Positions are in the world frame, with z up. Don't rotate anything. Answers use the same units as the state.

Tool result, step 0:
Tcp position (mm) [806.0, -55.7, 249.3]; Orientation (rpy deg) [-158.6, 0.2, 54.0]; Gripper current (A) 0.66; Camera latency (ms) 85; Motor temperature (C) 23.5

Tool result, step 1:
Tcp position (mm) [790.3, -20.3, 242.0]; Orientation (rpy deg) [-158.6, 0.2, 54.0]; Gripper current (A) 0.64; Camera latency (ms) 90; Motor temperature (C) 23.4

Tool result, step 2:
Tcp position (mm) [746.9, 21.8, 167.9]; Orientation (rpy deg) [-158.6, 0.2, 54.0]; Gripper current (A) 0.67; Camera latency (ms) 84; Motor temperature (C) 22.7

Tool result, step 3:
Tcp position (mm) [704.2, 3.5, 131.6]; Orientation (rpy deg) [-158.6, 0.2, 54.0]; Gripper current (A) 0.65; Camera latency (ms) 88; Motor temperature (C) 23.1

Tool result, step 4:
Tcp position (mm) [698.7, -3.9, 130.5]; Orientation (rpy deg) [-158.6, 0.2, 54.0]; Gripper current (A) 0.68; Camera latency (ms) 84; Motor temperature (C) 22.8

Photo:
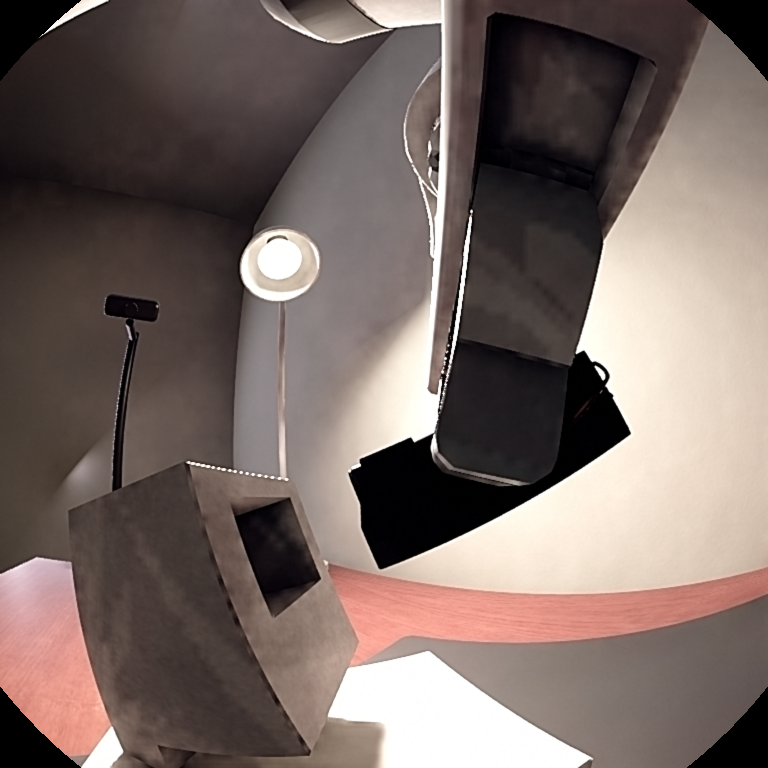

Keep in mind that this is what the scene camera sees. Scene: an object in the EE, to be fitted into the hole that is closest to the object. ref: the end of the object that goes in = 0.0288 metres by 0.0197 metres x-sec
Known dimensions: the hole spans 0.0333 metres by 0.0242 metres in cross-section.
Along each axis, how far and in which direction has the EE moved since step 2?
[-48.2, -25.7, -37.4]
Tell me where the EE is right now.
[698.7, -3.9, 130.5]
